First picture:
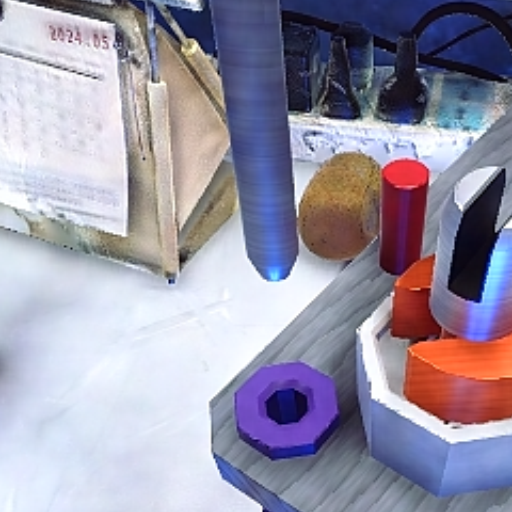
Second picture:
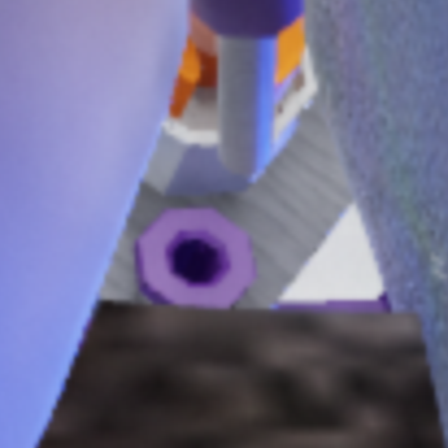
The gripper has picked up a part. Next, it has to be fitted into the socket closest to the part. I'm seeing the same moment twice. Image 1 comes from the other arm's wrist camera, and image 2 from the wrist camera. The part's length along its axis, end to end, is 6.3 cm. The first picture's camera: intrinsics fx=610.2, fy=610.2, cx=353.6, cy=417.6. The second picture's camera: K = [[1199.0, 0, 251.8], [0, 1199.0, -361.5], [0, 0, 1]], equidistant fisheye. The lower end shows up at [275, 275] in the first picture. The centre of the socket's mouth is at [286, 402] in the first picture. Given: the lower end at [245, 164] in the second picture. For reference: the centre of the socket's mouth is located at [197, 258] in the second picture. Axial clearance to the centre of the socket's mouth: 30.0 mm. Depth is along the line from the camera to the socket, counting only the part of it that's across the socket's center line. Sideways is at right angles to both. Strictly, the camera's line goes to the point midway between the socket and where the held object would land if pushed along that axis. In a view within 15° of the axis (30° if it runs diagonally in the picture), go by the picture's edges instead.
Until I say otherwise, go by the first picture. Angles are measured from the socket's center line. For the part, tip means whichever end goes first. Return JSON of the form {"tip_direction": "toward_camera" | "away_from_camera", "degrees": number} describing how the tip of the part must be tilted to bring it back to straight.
{"tip_direction": "away_from_camera", "degrees": 14}
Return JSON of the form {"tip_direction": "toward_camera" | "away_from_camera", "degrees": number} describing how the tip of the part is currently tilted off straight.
{"tip_direction": "toward_camera", "degrees": 14}
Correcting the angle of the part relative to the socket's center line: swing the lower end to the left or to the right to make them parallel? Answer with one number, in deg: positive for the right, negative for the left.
+2
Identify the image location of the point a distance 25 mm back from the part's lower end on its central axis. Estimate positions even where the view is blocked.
[252, 69]
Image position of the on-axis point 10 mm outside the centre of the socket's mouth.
[279, 367]
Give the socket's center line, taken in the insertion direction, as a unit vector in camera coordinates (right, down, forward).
[0.01, 0.55, 0.84]
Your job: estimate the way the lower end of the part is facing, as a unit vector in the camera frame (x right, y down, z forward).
[0.01, 0.73, 0.68]
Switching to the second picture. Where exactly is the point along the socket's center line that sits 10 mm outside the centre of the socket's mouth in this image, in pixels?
[212, 233]
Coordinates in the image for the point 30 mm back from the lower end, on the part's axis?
[247, 45]
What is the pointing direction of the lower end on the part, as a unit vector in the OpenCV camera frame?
[-0.01, 0.80, 0.61]
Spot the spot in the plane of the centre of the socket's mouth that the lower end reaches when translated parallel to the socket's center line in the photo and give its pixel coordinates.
[196, 248]
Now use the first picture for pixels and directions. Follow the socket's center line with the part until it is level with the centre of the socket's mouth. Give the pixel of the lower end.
[295, 401]
